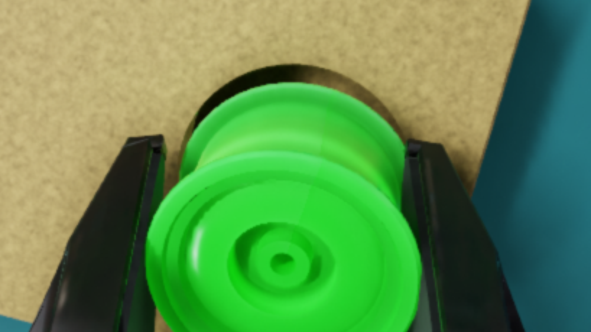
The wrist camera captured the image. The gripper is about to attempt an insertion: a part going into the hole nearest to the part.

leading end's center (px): [297, 190]
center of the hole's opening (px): [293, 179]
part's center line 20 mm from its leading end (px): [280, 274]
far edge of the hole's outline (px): [277, 287]
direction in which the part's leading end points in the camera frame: [0.13, -0.35, 0.93]
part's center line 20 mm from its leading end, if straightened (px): [288, 248]
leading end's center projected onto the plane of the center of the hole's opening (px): [298, 181]
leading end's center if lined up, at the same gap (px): [292, 187]
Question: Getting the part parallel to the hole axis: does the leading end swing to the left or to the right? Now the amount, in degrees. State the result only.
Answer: left, 1°
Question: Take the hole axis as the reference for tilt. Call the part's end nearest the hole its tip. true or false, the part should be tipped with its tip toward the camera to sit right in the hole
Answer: false
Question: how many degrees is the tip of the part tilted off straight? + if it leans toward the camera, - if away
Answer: +11°
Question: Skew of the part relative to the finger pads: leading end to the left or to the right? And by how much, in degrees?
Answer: right, 5°
